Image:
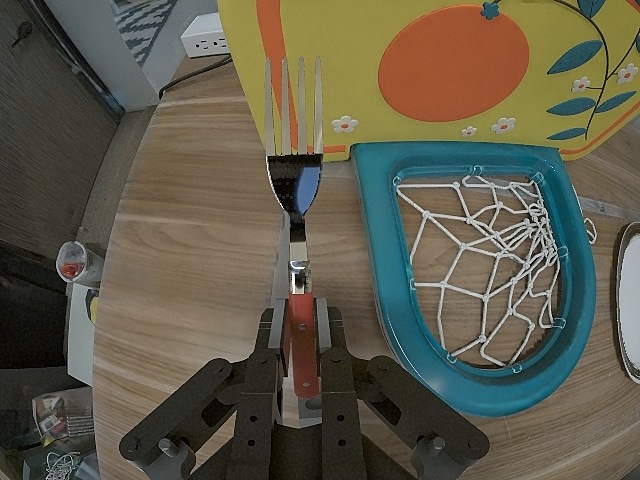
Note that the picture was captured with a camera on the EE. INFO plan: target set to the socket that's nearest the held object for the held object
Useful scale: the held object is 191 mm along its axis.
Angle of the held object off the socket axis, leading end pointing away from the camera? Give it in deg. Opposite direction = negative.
5
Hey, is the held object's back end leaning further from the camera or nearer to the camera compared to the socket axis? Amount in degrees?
5° nearer
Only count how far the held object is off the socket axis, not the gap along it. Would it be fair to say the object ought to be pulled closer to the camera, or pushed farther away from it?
pushed
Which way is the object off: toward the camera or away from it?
Toward the camera, 6.2 mm.
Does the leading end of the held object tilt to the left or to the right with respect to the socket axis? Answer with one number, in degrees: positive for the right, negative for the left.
-1
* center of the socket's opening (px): [317, 403]
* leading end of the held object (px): [307, 395]
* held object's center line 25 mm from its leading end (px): [305, 372]
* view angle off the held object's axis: 37°
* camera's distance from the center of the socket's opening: 21.9 cm
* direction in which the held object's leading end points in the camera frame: [0.01, 0.93, 0.37]
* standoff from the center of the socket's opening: 17.6 mm
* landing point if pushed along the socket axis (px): [309, 410]
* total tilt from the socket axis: 5°
